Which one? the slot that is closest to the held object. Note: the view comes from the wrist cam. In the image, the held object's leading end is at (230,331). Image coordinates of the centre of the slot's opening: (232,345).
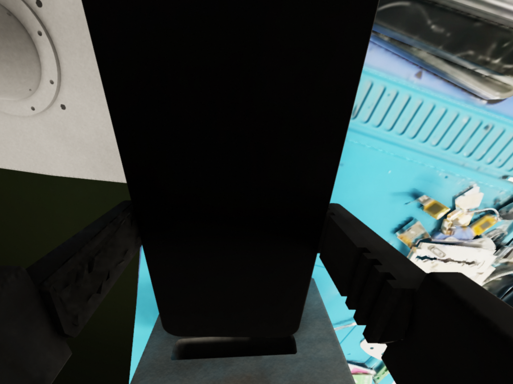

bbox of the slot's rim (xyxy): [172, 332, 295, 360]
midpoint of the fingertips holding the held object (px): (231,222)
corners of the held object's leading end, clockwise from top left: (175,325), (287,326), (290,339), (171,338)
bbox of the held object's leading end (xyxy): [171, 325, 290, 339]
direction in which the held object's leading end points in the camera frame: [-0.01, 0.89, 0.45]
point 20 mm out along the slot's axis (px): (224,321)
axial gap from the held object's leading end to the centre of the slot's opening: 17.3 mm
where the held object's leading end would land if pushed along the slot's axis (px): (237,352)
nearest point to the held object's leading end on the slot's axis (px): (225,325)
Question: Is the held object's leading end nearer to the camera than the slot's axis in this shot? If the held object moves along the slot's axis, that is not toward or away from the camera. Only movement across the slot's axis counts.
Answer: yes
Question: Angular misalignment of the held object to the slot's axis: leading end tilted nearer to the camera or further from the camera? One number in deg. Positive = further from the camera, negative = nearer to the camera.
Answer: 4
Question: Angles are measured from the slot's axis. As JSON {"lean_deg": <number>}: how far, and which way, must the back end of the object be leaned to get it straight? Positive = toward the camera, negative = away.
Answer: {"lean_deg": -4}
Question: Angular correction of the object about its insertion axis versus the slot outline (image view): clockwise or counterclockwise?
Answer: clockwise
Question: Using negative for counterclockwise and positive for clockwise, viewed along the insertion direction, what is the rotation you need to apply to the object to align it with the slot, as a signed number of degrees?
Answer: +2°
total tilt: 11°
